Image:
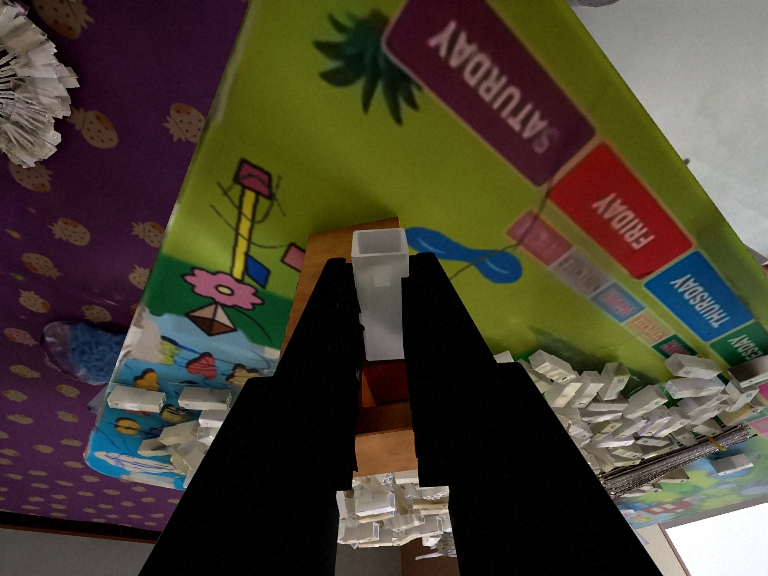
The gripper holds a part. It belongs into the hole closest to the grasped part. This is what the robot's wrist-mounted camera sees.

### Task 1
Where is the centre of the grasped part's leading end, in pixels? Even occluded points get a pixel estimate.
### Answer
[386, 344]

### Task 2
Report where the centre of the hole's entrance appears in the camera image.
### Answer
[384, 383]

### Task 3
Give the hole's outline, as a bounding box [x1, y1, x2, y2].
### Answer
[361, 361, 409, 407]

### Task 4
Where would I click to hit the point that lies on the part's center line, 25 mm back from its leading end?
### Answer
[379, 246]

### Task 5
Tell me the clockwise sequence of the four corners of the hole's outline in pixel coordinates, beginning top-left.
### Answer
[362, 367], [404, 361], [409, 400], [361, 407]

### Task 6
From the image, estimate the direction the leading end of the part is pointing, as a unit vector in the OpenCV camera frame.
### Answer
[0.05, 0.80, 0.60]

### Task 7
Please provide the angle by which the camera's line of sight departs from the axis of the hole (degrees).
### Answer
35°

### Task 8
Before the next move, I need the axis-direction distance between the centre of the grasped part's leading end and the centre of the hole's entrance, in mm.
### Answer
6.1 mm

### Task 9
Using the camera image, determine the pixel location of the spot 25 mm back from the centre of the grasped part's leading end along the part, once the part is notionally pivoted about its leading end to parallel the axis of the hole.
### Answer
[359, 253]

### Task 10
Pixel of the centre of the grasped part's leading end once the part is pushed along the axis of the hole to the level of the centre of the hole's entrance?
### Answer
[391, 361]

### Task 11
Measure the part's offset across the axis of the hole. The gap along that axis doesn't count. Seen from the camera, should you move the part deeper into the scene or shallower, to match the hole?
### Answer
Shallower

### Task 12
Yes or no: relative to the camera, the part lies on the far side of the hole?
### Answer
Yes

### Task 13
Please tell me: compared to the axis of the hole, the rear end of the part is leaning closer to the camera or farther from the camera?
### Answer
Farther

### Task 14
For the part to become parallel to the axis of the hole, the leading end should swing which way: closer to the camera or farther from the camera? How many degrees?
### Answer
Farther, 2°

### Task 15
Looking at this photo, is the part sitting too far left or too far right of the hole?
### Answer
It's sitting too far right.

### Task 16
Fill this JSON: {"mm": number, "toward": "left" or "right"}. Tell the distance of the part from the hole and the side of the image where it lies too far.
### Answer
{"mm": 3.0, "toward": "right"}

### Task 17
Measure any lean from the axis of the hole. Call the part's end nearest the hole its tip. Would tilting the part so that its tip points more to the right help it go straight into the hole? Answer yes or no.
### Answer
yes

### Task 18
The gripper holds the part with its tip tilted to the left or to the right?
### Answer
The tip is tilted to the left.
